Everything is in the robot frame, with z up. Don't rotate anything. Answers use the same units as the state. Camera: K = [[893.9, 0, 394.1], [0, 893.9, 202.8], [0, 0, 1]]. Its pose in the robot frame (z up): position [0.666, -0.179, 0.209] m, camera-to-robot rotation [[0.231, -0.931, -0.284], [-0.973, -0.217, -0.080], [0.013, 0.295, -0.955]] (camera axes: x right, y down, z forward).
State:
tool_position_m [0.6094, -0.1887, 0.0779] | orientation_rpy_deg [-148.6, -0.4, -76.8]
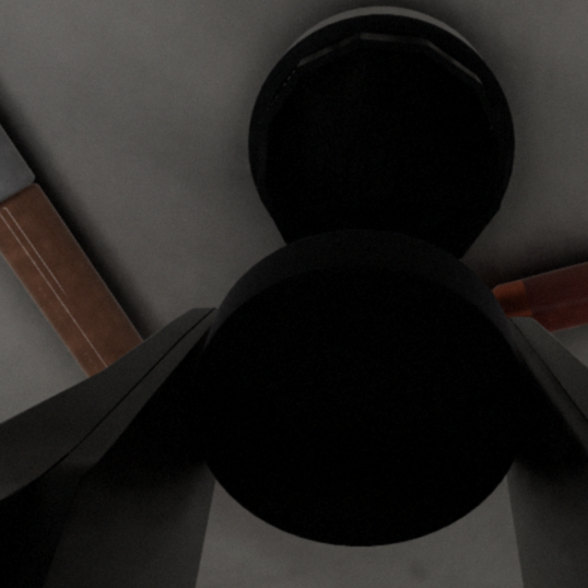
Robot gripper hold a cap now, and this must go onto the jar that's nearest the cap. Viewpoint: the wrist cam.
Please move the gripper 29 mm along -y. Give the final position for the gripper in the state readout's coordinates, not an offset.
[0.6094, -0.2177, 0.0779]
